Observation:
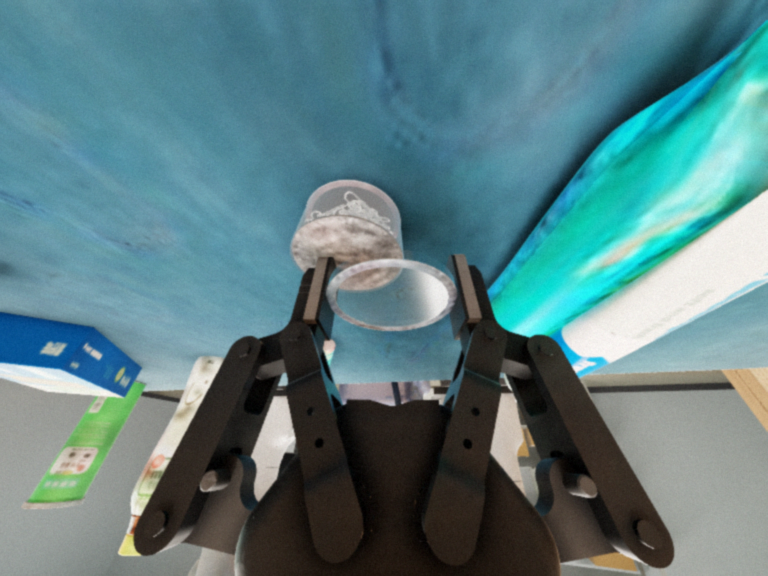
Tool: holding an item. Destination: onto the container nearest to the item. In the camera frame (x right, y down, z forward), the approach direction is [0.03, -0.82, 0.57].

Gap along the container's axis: 18.3 mm
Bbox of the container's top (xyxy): [290, 214, 404, 291]

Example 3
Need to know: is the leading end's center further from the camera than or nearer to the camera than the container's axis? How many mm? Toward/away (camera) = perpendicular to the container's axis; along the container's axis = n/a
Further, 0.1 mm

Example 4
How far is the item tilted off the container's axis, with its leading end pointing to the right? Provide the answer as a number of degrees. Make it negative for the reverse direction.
0
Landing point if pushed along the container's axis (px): (391, 264)
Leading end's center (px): (391, 292)
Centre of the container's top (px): (348, 260)
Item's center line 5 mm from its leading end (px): (391, 301)
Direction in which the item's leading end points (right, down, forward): [0.02, -0.82, 0.58]
